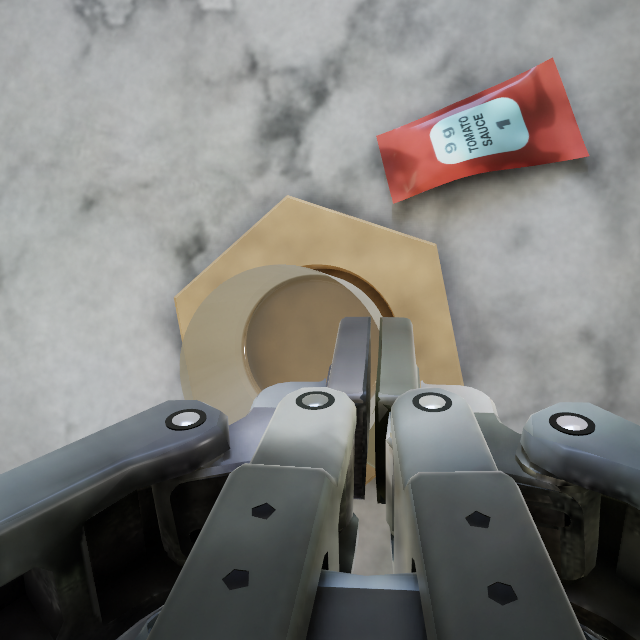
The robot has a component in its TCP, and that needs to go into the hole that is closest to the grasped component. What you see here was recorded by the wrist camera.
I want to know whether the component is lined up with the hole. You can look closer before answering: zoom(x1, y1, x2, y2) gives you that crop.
zoom(170, 220, 440, 490)
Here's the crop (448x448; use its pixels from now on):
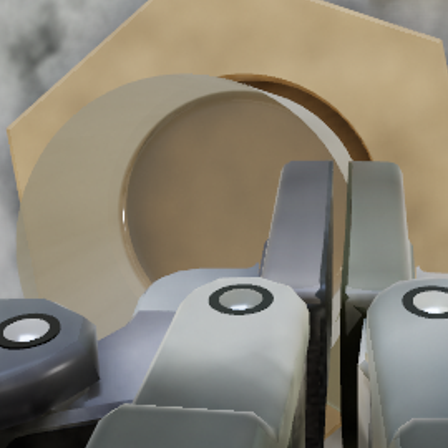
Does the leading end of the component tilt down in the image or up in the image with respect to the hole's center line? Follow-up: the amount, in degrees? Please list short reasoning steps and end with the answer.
Leading end at (241, 213)
30 mm back along its center line: (209, 233)
If it were straight, that would be at (219, 224)
The difference has a component of 8.4 px down in the image
At about 6.78 px/mm, that's 8.4 / 6.78 = 1.2 mm
Its back end leans asin(1.2 / 30) = 2° that way, so its leading end points up in the image
Answer: 2° up
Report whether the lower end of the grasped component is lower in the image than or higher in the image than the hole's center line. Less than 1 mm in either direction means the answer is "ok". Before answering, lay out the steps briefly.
Leading end at (241, 213), hole at (243, 212)
Gap along the axis ≈ 3.4 mm
Pushed straight in, it lands at (243, 212)
Its miss has a component of 0.2 px down in the image
Scale that way ≈ 5.54 px/mm
Offset = 0.2 / 5.54 = 0.0 mm
Answer: ok
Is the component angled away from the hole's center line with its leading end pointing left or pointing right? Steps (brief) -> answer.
Leading end at (241, 213)
30 mm back along its center line: (209, 233)
If it were straight, that would be at (219, 224)
The difference has a component of 10.4 px left
At about 6.73 px/mm, that's 10.4 / 6.73 = 1.5 mm
Its back end leans asin(1.5 / 30) = 3° that way, so its leading end points right
Answer: right
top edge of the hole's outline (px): (243, 73)
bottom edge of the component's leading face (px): (242, 334)
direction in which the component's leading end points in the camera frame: [0.15, -0.05, 0.99]
